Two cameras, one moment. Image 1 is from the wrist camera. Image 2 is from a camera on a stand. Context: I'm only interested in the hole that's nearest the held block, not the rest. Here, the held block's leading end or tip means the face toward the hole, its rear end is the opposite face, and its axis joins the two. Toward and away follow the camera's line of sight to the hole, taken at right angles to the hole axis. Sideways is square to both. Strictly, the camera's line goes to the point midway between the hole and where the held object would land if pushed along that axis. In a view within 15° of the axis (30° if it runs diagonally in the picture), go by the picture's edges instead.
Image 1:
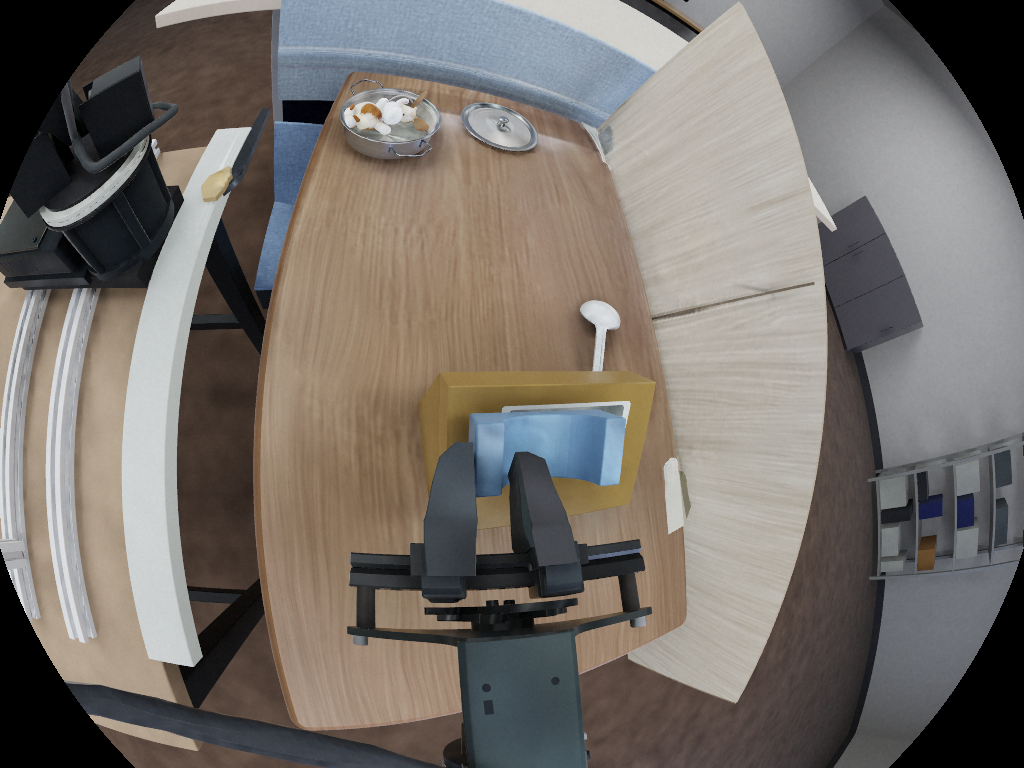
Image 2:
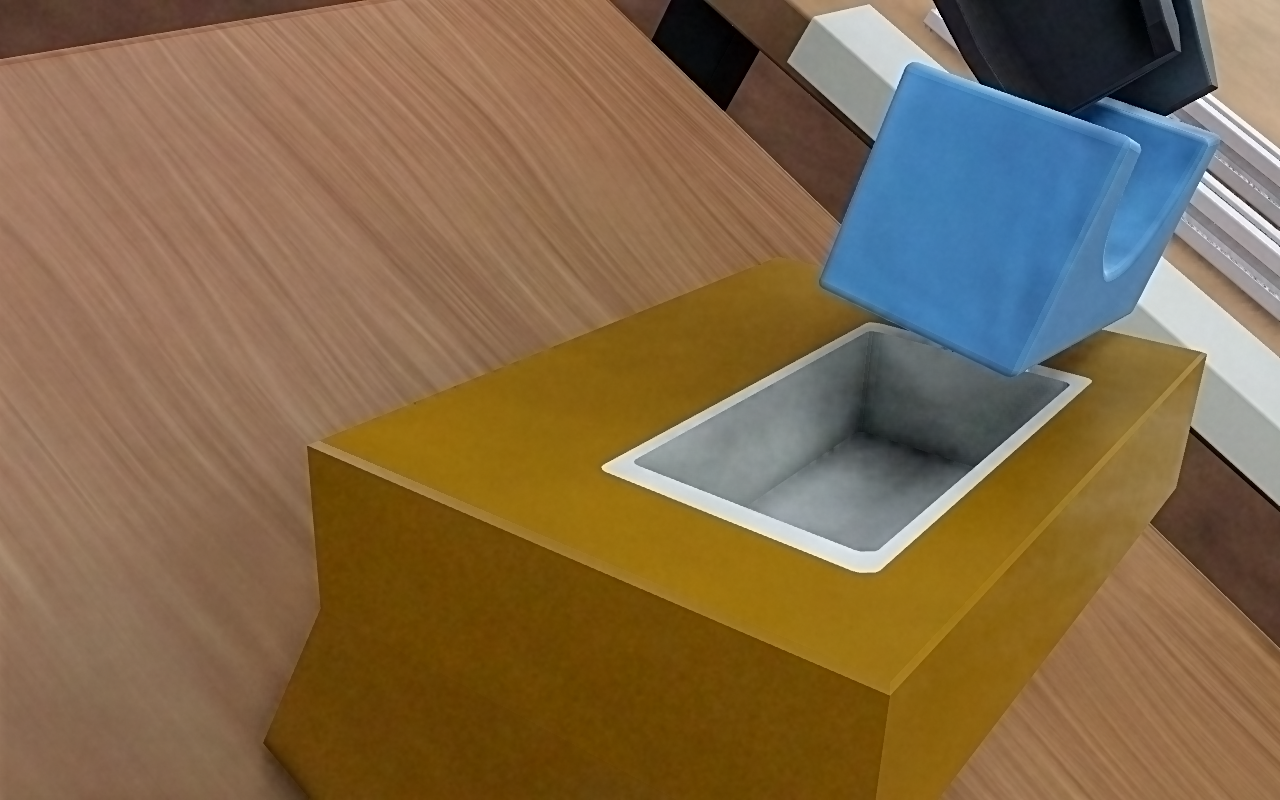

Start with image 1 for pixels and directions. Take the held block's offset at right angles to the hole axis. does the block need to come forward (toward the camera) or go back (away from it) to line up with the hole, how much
back, 21.3 mm

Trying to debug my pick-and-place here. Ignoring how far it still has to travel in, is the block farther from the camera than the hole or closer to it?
Closer

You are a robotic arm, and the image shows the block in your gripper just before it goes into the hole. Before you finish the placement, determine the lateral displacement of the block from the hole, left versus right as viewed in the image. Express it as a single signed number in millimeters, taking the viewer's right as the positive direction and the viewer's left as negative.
-12.4 mm

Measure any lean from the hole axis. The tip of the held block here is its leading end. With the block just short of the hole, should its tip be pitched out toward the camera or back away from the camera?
Out toward the camera

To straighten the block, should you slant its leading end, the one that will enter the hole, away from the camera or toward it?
toward

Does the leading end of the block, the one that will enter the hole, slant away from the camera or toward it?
away
